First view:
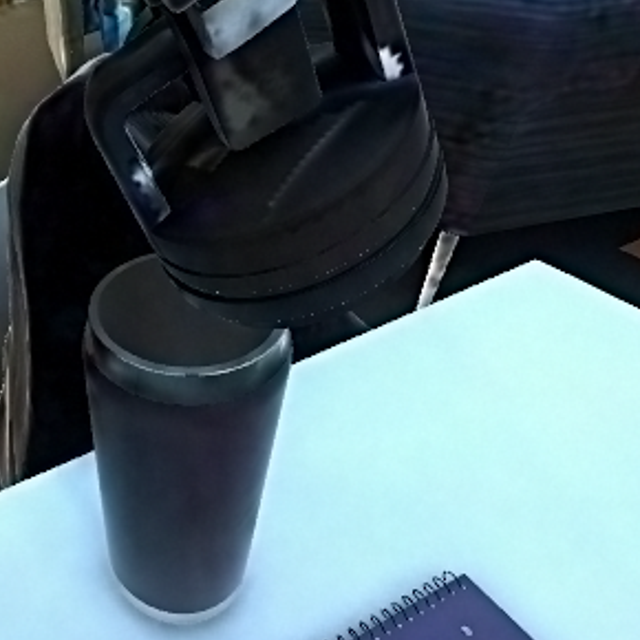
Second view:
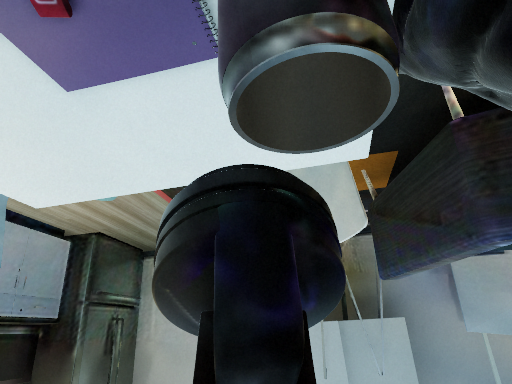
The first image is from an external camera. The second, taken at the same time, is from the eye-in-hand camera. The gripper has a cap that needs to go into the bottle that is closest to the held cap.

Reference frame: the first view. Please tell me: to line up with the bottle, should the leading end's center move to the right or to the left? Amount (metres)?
0.0344 m left

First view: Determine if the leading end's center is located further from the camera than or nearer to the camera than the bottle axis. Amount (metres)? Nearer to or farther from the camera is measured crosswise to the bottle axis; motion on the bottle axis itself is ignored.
0.0192 m nearer

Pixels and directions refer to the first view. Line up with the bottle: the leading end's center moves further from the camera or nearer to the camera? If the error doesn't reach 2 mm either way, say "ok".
Further

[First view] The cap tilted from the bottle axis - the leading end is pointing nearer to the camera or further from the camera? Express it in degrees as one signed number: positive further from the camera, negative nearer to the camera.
12

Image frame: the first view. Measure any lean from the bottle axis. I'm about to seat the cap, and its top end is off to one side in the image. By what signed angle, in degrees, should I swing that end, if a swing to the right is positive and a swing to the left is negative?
24°

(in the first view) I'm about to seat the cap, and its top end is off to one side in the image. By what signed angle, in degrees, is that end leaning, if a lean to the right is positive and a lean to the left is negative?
-24°
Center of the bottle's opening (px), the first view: [185, 304]
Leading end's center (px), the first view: [297, 235]
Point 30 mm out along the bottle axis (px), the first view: [187, 240]
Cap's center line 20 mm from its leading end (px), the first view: [276, 186]
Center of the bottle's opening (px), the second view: [311, 111]
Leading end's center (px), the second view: [247, 225]
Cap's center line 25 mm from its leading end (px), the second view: [249, 268]
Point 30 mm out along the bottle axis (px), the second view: [320, 168]
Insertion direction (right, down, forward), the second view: [-0.05, -0.91, 0.41]
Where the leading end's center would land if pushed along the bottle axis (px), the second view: [243, 140]
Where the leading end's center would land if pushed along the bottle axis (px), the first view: [276, 346]

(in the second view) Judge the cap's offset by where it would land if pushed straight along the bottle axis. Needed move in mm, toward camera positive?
18.6 mm

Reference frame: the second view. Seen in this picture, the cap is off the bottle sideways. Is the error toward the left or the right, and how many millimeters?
Toward the left, 34.7 mm

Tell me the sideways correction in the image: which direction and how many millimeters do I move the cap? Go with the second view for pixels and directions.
Right, 34.7 mm
